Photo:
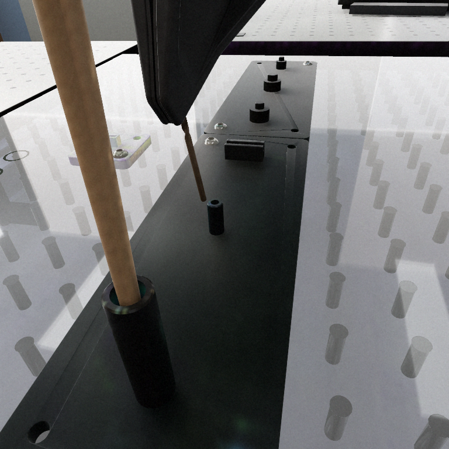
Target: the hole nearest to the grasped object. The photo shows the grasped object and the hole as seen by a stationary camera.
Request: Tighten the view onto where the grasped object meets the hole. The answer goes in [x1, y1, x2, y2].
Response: [160, 130, 270, 240]
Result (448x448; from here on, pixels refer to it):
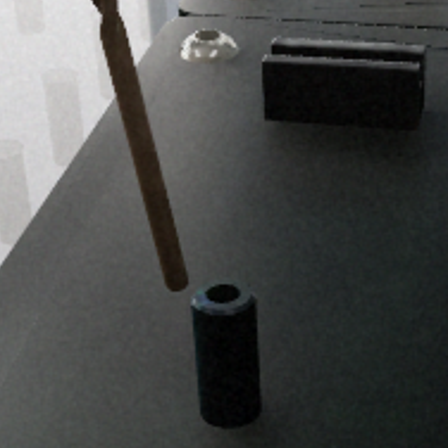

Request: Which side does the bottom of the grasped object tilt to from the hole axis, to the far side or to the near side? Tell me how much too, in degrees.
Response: 9° to the far side

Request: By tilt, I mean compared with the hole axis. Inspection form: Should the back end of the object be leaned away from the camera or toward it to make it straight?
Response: The back end should be leaned 9° away from the camera.

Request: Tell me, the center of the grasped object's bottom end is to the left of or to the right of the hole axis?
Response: Left

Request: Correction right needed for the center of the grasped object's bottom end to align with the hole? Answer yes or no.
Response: Yes

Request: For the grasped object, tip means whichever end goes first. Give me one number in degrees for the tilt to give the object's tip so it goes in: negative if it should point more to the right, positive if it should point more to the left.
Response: +7°

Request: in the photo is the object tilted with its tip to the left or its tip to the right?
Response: right

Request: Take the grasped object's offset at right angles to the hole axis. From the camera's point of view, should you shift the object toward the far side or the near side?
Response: The far side

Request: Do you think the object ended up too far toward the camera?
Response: Yes

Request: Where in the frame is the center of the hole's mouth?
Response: (223, 293)

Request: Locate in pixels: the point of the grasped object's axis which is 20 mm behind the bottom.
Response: (135, 118)

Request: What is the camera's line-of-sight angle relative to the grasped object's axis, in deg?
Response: 48

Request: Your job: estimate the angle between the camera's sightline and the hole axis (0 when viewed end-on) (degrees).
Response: 57

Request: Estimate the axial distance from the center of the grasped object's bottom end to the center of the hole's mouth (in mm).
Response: 3

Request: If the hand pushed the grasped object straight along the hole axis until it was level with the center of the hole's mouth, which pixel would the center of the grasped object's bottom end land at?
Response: (179, 306)

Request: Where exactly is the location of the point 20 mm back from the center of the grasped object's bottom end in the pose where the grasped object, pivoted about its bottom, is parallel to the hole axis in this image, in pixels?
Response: (161, 96)
